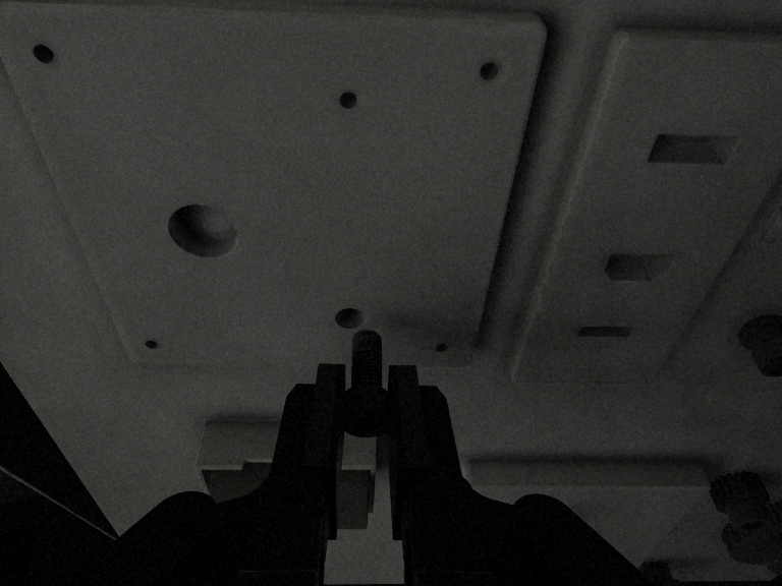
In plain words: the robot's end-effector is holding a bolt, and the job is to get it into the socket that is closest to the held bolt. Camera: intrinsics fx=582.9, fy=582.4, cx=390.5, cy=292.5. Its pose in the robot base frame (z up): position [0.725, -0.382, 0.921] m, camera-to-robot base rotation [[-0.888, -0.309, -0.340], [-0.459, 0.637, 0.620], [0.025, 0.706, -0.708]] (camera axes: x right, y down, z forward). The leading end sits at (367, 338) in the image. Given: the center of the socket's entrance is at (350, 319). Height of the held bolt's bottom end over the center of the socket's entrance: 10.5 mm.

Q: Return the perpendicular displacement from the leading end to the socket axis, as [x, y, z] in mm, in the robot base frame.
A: [3.1, 5.2, 0.0]

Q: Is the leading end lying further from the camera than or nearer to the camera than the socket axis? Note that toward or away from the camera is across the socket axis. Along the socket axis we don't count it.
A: nearer

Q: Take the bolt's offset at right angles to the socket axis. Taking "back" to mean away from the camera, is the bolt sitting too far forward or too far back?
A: too far forward

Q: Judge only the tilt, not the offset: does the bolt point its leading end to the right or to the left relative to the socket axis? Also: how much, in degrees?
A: 0°

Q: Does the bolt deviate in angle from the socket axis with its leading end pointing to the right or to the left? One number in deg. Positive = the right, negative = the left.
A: 0

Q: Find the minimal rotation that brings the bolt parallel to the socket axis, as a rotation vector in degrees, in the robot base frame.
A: [0, 0, 0]

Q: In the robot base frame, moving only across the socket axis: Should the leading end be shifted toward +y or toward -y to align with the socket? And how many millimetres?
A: 5.2 mm +y

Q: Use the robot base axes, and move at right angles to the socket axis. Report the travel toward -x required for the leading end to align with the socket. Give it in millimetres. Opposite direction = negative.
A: -3.1

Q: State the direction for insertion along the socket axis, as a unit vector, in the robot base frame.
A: [0.00, 0.00, -1.00]

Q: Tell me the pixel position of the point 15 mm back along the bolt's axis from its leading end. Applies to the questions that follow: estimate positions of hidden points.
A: (366, 381)

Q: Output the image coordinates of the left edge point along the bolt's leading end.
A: (352, 338)

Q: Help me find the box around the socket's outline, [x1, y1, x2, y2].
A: [335, 308, 365, 328]

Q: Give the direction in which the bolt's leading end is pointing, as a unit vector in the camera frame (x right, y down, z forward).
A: [-0.02, -0.71, 0.71]

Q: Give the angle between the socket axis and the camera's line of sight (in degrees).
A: 48

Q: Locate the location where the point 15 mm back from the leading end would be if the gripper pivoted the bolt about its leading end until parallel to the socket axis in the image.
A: (366, 381)

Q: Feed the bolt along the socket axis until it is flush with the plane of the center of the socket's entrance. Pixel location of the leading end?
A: (367, 311)
